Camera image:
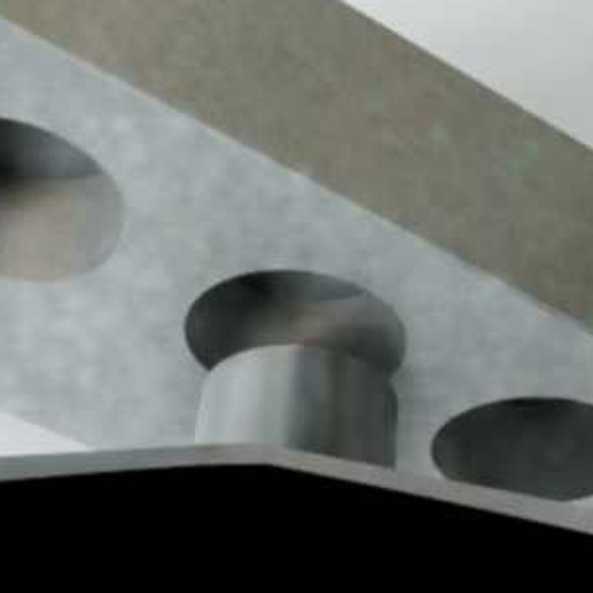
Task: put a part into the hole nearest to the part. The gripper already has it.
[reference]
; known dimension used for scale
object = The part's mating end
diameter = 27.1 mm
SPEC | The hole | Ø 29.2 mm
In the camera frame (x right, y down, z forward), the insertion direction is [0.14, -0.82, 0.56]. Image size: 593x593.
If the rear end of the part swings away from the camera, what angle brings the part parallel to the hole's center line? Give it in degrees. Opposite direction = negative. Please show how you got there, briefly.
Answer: If it were straight, the part would be seen about 57° from end-on
It's seen about 59° from end-on
Its rear end leans 59 - 57 = 2° away from the camera, so its leading end points toward the camera
So: -2
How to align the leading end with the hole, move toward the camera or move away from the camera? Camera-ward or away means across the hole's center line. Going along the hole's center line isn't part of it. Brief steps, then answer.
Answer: Leading end at [300, 396], hole at [294, 340]
Gap along the axis ≈ 1.8 mm
Pushed straight in, it lands at [301, 386]
Its miss has a component of 44.8 px away from the camera
Scale that way ≈ 4.23 px/mm
Offset = 44.8 / 4.23 = 10.6 mm
So: Toward
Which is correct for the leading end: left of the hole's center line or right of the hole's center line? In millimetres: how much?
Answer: Right, 1.6 mm
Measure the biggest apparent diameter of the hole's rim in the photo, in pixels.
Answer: 224 px
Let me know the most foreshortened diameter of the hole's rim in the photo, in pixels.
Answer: 130 px
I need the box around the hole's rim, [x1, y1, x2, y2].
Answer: [184, 270, 406, 401]
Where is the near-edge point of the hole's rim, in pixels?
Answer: [300, 270]
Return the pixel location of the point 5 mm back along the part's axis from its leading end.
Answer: [297, 428]
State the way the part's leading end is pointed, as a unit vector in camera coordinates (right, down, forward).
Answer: [0.15, -0.83, 0.53]
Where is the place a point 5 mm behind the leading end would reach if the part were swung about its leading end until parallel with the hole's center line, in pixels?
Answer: [297, 427]
